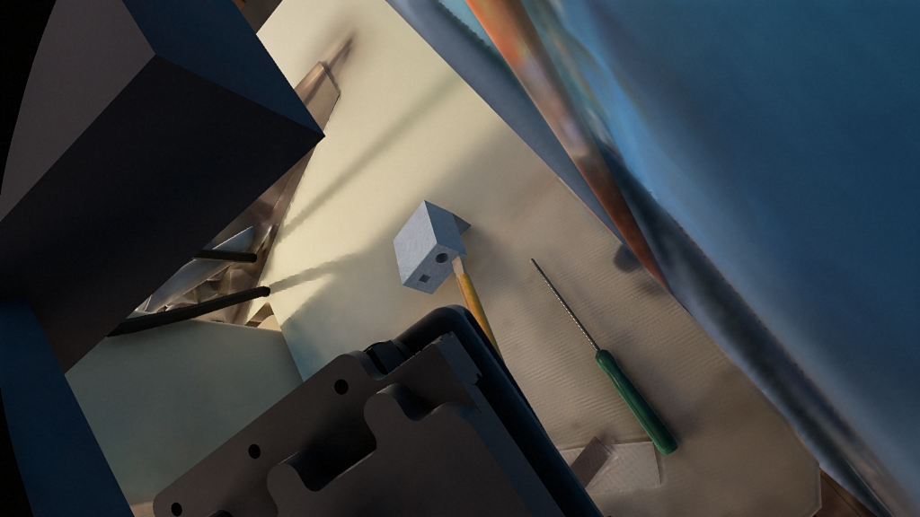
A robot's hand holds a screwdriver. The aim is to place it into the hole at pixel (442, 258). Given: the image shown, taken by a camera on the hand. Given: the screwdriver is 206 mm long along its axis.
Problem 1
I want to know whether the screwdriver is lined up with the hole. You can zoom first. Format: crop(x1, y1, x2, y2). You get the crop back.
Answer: crop(400, 220, 500, 320)
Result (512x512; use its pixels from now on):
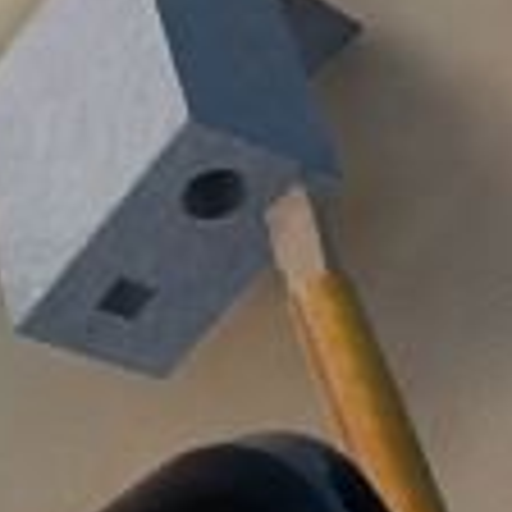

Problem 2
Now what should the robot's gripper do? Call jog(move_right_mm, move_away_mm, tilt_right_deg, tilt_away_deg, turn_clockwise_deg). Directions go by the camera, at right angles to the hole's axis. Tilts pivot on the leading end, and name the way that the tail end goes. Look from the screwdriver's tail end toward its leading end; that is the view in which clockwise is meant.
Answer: jog(-7.0, -1.7, -4, 0, 0)
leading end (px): [285, 198]
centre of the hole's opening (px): [215, 194]
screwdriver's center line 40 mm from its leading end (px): [404, 471]
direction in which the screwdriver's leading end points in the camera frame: [-0.29, -0.65, 0.70]
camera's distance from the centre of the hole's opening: 25.8 cm
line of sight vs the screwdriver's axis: 45.3 degrees
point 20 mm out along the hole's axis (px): [255, 327]
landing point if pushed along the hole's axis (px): [280, 185]
